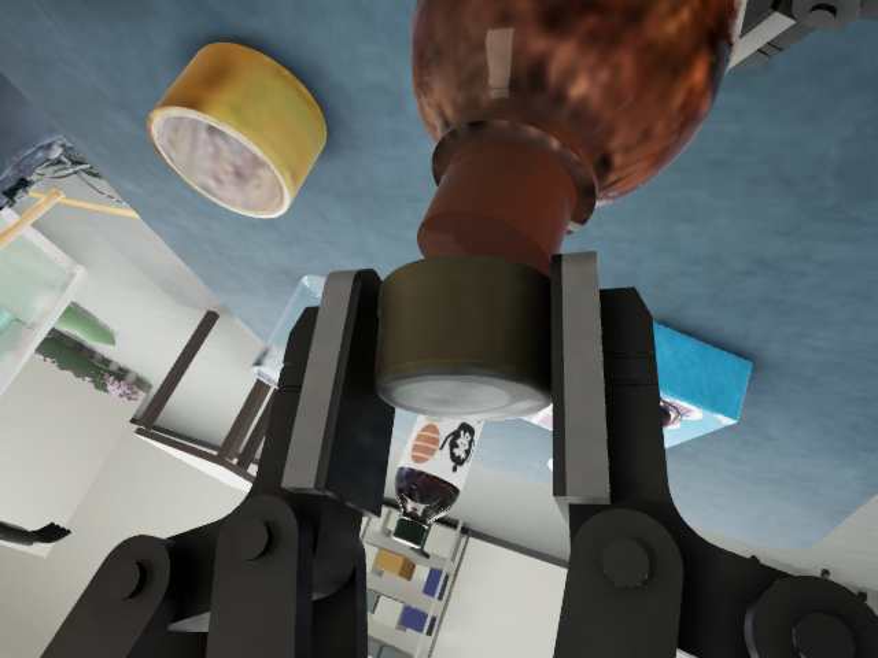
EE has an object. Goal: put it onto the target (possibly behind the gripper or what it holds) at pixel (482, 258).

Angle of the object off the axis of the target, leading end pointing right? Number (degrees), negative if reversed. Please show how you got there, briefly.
Leading end at (469, 298)
10 mm back along its center line: (466, 353)
If it were straight, that would be at (449, 348)
The difference has a component of 17.4 px right
At about 6.08 px/mm, that's 17.4 / 6.08 = 2.9 mm
Its tail end leans asin(2.9 / 10) = 17° that way, so its leading end points left
Answer: -17

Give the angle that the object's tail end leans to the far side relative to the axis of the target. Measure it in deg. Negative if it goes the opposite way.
1
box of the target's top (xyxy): [416, 210, 552, 299]
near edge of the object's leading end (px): (487, 254)
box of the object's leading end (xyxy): [379, 253, 561, 333]
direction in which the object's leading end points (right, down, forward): [0.06, -0.92, 0.39]
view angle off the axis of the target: 58°
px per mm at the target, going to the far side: 3.0
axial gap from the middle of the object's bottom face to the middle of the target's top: 8.5 mm
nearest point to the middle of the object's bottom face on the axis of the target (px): (467, 298)
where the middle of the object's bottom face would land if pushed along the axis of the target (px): (484, 259)
